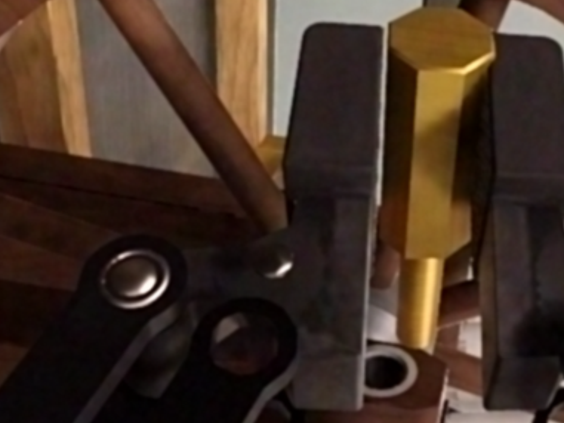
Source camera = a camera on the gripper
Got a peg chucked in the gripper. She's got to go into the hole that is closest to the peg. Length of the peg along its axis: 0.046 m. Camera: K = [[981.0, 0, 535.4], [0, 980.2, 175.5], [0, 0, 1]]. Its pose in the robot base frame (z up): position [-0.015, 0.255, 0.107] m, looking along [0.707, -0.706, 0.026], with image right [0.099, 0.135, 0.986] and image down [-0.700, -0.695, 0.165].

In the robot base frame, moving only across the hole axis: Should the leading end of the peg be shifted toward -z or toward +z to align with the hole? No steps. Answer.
-z
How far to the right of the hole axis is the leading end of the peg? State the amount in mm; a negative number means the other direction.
3.9
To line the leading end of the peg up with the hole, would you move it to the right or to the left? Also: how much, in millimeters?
3.9 mm left
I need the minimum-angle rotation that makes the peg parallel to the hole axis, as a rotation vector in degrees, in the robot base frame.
[-2, 0, -10]
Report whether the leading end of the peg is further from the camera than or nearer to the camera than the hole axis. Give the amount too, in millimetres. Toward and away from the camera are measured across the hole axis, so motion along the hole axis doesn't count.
1.8 mm further
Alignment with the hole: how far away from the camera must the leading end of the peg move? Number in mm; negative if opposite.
-1.8
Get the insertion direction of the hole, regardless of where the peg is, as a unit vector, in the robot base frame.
[-0.21, -0.98, 0.03]
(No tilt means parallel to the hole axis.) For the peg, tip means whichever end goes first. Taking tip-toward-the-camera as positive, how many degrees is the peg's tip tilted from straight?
-10 degrees
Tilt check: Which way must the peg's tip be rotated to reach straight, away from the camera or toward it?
The tip must be rotated 10° toward the camera.
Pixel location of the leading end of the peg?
(415,336)
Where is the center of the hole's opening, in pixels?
(381,370)
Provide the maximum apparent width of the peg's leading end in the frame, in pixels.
40
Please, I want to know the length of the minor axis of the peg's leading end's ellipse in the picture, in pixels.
32
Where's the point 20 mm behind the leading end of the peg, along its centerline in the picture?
(424,227)
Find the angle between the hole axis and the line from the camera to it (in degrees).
45
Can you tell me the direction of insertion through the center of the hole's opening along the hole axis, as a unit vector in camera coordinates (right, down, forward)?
[-0.12, 0.83, 0.54]
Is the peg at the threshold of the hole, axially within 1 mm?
no
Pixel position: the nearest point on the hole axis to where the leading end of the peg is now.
(382,344)
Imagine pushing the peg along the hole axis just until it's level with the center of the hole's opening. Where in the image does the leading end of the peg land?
(413,362)
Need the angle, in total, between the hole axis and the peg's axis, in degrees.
10
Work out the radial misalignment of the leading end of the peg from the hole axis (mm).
4.3
